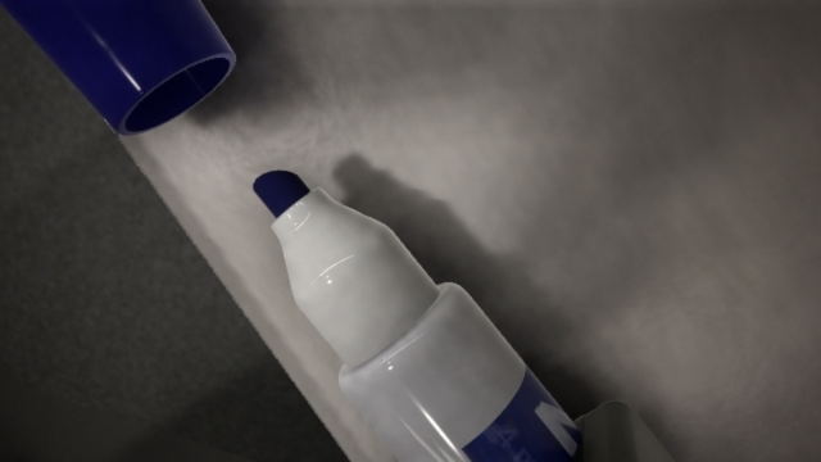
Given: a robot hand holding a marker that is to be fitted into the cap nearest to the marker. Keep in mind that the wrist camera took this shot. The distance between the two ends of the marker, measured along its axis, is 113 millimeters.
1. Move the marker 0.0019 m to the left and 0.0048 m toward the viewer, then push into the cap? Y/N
No. That move goes the wrong way. Tilt the marker's tail end 2° to the left and 3° away from the viewer, pivoting on its leading end. Move the marker 0.0019 m to the left and 0.0048 m away from the viewer. Then guide it straight in.
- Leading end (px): [262, 175]
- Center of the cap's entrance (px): [179, 95]
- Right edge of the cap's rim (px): [229, 61]
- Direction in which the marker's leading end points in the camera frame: [-0.63, -0.78, -0.06]
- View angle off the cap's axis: 75°
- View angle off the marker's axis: 81°
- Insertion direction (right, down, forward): [-0.59, -0.80, -0.10]
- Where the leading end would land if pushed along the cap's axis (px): [186, 74]
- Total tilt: 4°
